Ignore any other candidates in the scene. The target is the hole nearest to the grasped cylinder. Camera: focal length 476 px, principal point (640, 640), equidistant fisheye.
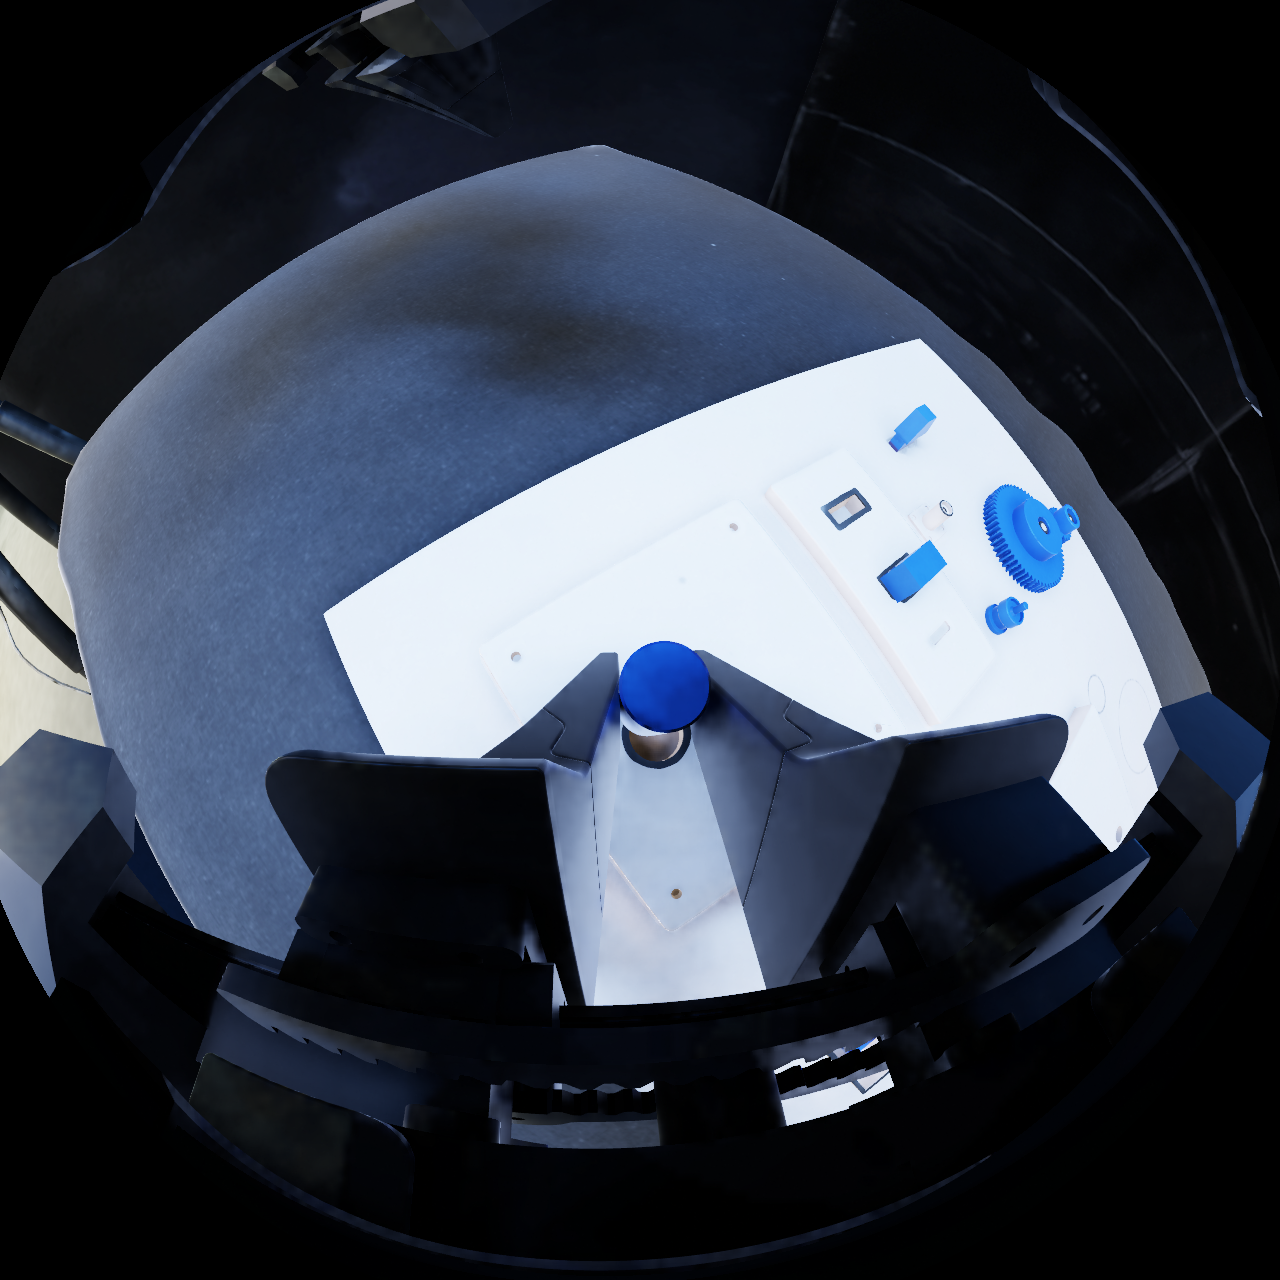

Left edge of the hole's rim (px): (628, 733)
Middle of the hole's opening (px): (656, 734)
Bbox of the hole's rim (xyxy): [629, 706, 683, 761]
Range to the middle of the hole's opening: 14.9 cm
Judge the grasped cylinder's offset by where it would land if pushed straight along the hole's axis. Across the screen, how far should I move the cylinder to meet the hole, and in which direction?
5 mm to the right
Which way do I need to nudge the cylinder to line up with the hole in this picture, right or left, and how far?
Right, 5 mm
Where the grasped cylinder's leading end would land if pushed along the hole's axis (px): (640, 714)
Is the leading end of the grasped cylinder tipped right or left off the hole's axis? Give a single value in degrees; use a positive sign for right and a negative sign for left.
3
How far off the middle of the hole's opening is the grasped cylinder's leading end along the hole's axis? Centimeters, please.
Unclear from nearly end-on: roughly 1.2 to 2.8 cm. A side view would settle it.
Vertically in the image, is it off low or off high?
High
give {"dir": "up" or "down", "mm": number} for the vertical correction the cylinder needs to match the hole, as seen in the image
{"dir": "down", "mm": 6}
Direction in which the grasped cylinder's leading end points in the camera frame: [-0.05, 0.21, 0.98]
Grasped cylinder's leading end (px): (646, 706)
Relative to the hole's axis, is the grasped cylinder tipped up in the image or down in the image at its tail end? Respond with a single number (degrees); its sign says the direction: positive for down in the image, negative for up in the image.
4
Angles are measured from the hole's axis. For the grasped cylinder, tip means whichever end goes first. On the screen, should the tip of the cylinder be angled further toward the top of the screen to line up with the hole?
No
